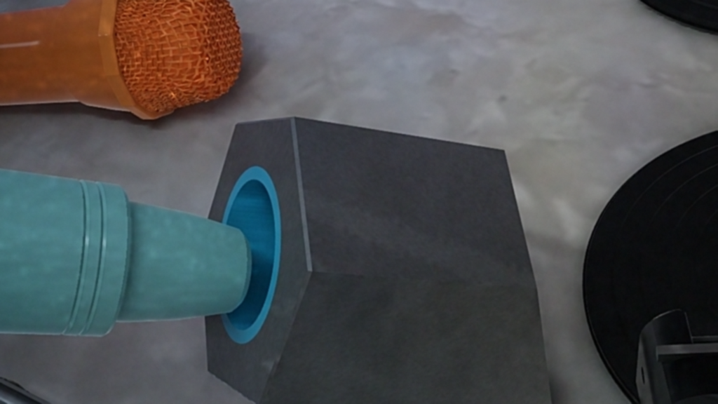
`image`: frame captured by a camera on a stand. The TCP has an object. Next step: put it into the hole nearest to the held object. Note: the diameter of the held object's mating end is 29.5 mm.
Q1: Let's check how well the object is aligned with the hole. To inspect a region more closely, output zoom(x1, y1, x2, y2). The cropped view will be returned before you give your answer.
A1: zoom(0, 14, 390, 404)
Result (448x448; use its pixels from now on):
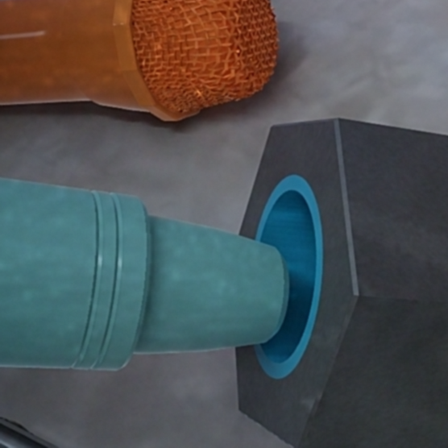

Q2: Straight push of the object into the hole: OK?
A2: No. Shift the object 3.5 mm up in the image and 1.4 mm farther from the camera. Then guide it straight in.

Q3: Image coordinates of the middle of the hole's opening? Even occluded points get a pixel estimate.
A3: (282, 275)

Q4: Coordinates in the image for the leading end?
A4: (274, 294)

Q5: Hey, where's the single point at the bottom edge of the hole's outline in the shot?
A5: (275, 363)

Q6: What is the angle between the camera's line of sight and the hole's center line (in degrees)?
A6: 70

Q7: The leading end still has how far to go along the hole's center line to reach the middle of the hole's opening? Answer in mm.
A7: 1.8 mm

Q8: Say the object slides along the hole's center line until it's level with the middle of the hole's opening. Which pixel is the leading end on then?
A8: (283, 295)

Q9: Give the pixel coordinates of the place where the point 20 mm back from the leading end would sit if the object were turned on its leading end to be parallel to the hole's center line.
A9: (164, 286)

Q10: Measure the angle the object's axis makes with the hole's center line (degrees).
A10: 1
